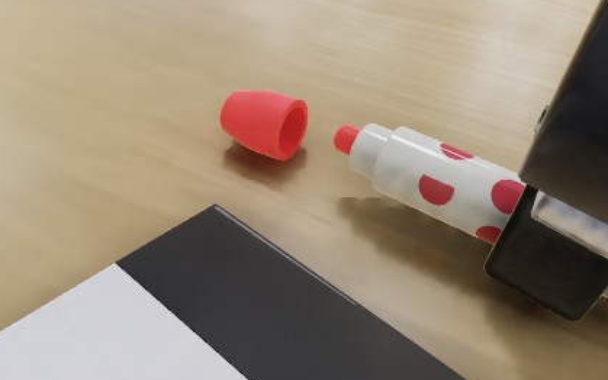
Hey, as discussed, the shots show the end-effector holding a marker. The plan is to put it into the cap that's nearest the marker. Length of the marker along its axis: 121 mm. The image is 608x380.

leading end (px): [338, 135]
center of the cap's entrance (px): [292, 130]
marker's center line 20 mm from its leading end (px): [407, 165]
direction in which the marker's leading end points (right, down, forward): [-0.88, -0.36, 0.31]
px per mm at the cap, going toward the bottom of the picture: 3.7
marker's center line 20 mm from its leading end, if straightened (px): [411, 159]
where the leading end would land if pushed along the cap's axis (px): [283, 118]

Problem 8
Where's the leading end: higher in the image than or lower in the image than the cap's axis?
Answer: higher

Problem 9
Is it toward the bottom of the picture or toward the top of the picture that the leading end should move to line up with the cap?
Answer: down

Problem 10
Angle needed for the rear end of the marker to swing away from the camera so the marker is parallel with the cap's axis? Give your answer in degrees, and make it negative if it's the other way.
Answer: 4.6

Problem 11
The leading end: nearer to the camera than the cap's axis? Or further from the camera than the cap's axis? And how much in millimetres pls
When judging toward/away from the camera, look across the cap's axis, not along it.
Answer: nearer, 7.0 mm
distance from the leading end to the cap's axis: 7.4 mm
